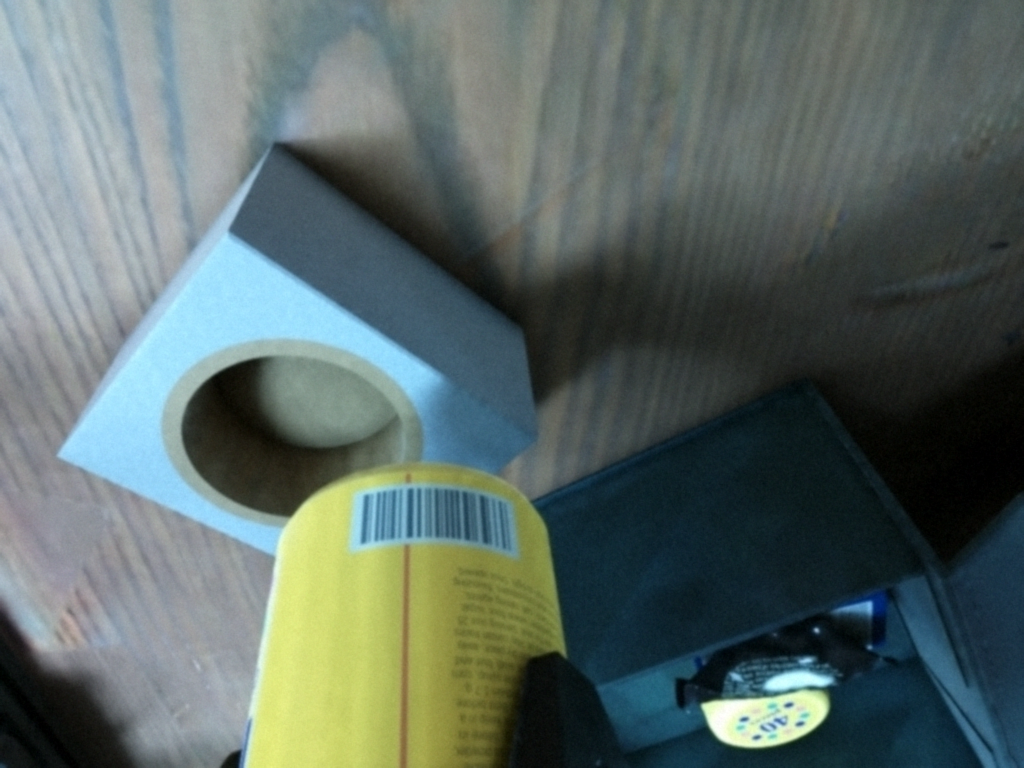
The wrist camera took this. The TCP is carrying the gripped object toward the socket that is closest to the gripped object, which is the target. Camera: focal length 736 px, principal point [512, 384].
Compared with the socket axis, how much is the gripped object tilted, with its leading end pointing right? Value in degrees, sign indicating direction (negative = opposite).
-3

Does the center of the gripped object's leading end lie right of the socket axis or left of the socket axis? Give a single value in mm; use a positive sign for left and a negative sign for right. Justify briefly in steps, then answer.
Leading end at [415, 531], socket at [295, 443]
Gap along the axis ≈ 37.8 mm
Pushed straight in, it lands at [421, 408]
Its miss has a component of 118.9 px right
Scale that way ≈ 4.26 px/mm
Offset = 118.9 / 4.26 = 27.9 mm
Answer: -27.9

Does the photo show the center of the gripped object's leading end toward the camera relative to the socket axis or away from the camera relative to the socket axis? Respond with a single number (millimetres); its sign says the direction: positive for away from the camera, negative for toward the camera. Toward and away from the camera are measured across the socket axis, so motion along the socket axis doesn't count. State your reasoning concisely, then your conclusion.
Leading end at [415, 531], socket at [295, 443]
Gap along the axis ≈ 37.8 mm
Pushed straight in, it lands at [421, 408]
Its miss has a component of 51.6 px toward the camera
Scale that way ≈ 3.14 px/mm
Offset = 51.6 / 3.14 = 16.4 mm
Answer: -16.4

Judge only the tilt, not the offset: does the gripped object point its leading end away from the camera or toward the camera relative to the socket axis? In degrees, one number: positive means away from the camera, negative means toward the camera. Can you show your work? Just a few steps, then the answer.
Leading end at [415, 531]
30 mm back along its center line: [414, 684]
If it were straight, that would be at [409, 672]
The difference has a component of 13.6 px away from the camera
At about 3.39 px/mm, that's 13.6 / 3.39 = 4.0 mm
Its rear end leans asin(4.0 / 30) = 8° that way, so its leading end points toward the camera
Answer: -8

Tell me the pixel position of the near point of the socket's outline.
[302, 355]

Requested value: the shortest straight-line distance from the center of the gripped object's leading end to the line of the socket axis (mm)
32.4 mm
